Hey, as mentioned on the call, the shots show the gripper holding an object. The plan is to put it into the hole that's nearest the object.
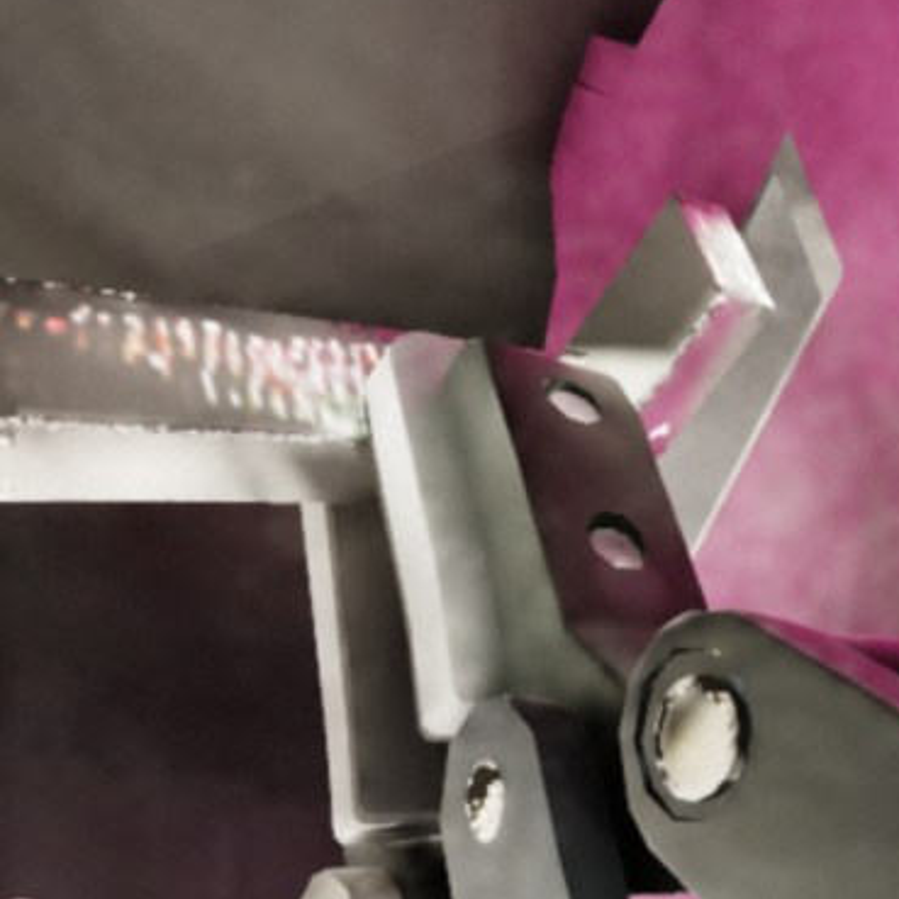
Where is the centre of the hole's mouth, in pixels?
(687, 461)
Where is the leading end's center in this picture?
(609, 458)
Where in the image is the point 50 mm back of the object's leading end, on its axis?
(139, 435)
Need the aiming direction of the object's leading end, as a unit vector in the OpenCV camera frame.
[0.74, 0.00, 0.67]
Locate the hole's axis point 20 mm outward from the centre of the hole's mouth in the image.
(519, 450)
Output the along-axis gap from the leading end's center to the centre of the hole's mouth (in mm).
9.5 mm
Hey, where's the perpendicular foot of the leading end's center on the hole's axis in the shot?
(610, 456)
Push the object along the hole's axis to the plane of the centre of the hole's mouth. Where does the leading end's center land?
(685, 463)
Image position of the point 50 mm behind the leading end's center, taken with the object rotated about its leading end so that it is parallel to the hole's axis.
(113, 425)
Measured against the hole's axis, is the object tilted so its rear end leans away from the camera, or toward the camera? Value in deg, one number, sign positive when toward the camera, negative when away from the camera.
20
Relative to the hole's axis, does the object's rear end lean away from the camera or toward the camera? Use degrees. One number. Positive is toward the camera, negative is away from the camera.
20
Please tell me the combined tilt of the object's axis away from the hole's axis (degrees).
20 degrees
